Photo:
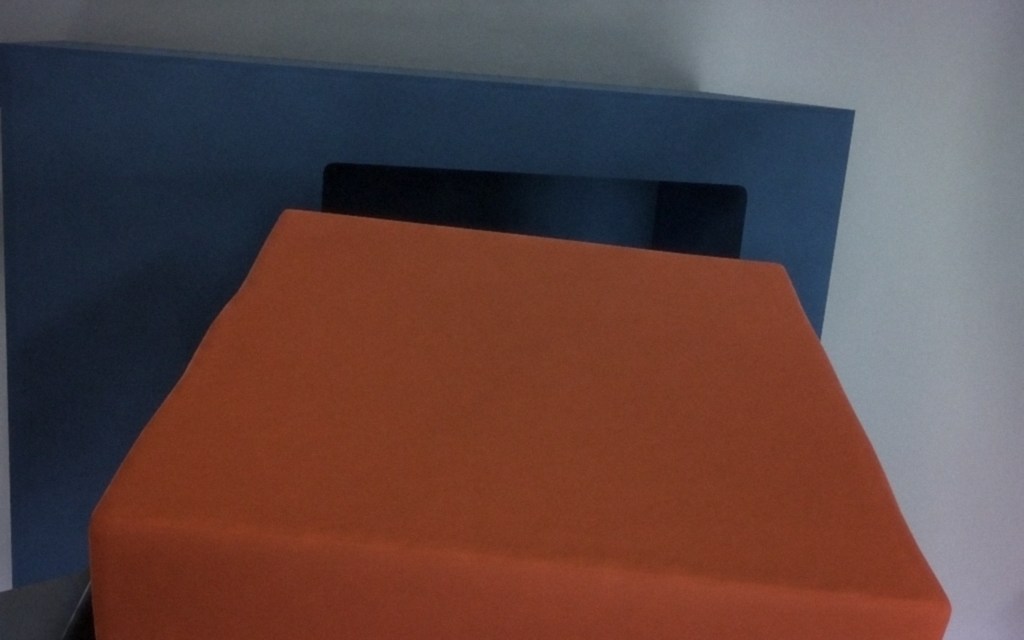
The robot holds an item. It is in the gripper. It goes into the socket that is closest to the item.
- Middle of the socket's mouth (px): (527, 396)
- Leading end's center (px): (507, 453)
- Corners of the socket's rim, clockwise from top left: (323, 161), (749, 185), (695, 590), (304, 609)
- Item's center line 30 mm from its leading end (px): (498, 611)
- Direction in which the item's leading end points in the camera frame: [0.03, -0.45, 0.89]
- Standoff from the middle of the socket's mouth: 14 mm
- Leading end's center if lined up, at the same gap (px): (555, 429)
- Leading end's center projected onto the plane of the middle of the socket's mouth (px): (483, 418)
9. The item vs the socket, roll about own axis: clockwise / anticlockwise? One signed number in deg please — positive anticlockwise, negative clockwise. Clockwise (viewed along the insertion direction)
0.0
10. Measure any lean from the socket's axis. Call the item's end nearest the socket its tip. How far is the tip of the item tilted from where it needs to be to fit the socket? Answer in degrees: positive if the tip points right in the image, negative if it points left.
+15.5°
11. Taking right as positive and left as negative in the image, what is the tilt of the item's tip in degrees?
15.5°
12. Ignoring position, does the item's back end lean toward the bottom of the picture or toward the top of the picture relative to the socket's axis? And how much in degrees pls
Down, 12.1°
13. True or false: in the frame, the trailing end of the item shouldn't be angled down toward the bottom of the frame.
True
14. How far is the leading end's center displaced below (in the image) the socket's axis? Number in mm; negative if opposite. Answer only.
3
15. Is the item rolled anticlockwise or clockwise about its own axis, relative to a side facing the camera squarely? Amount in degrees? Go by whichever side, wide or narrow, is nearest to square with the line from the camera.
Clockwise, 3.3°
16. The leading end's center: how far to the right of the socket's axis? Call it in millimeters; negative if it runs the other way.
-6
